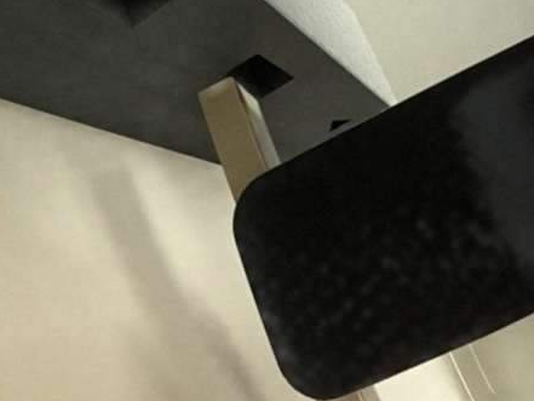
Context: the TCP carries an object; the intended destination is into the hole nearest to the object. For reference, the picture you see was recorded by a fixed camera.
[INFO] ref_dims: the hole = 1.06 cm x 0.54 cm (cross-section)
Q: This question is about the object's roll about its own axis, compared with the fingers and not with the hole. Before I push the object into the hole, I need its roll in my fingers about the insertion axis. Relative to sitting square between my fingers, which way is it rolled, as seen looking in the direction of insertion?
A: Clockwise
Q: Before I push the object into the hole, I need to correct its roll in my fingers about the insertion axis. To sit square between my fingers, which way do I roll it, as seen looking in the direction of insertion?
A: Counterclockwise
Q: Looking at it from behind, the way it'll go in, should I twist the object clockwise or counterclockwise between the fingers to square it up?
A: counterclockwise
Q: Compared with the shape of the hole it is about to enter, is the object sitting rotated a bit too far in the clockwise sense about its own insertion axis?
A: Yes
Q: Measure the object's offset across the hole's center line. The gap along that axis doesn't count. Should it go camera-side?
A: No.
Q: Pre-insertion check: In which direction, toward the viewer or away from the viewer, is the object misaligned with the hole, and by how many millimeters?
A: Toward the viewer, 5 mm
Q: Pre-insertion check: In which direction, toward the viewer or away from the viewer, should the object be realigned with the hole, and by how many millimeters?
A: Away from the viewer, 5 mm
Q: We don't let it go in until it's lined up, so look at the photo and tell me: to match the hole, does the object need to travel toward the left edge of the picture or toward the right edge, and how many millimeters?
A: Toward the right edge, 4 mm
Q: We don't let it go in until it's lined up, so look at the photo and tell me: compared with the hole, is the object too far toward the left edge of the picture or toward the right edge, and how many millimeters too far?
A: Toward the left edge, 4 mm
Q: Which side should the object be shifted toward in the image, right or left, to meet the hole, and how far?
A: Right, 4 mm
